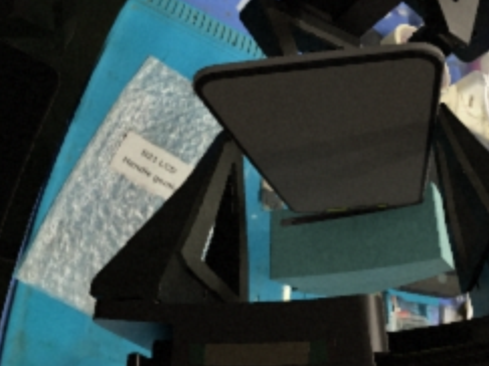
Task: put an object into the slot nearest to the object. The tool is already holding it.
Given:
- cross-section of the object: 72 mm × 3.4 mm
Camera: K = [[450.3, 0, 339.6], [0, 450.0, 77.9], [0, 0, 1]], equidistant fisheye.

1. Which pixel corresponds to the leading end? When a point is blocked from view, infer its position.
[357, 207]
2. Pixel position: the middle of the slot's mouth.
[348, 212]
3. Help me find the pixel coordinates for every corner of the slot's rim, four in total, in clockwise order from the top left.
[291, 218], [410, 197], [411, 205], [291, 225]
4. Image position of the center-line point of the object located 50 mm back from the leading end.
[347, 177]
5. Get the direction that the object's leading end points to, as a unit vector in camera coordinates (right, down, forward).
[0.12, 0.52, 0.84]
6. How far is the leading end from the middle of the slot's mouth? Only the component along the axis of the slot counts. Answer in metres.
Can't tell exactly from this far: probably 0.0030 to 0.0290 m. A closer look would help.
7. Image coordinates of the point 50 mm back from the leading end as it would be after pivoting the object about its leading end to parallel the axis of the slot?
[319, 174]
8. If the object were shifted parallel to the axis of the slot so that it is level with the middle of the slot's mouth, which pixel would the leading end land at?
[362, 211]
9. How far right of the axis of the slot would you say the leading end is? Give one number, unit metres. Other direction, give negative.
0.0081
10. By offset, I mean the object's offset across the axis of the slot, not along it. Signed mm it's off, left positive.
-8.1 mm
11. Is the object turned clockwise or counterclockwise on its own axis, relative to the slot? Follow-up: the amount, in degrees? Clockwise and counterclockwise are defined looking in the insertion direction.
0°
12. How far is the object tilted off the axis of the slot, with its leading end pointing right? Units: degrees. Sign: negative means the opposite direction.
-15
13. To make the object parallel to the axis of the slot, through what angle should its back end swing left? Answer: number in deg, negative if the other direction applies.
15
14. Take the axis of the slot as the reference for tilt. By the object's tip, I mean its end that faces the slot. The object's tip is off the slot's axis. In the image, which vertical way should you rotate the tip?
Down
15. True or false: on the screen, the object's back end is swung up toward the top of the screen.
False
